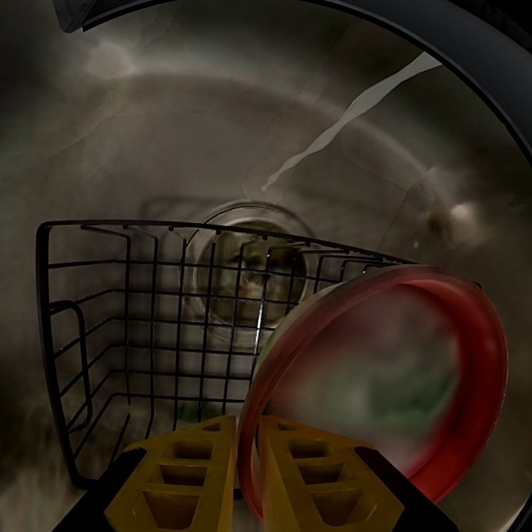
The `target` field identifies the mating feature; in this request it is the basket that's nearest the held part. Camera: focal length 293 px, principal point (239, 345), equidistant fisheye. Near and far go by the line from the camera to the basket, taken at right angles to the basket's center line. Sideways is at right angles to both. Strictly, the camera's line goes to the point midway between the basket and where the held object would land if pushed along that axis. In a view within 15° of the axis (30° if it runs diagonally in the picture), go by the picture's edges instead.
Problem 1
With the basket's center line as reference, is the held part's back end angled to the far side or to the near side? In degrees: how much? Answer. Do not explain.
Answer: 4 degrees to the near side
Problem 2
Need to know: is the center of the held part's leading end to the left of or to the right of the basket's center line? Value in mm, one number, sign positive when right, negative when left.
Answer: 31.5
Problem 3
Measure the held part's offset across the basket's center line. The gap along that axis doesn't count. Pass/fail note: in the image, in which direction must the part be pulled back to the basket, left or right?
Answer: Left
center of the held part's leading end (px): (358, 389)
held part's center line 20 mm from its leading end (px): (378, 410)
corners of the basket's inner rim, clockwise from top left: (48, 225), (471, 284), (403, 471), (79, 477)
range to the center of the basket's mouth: 16.5 cm
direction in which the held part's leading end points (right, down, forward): [-0.07, -0.30, 0.95]
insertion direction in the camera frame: [-0.12, -0.35, 0.93]
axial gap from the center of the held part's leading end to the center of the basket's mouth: 35.7 mm
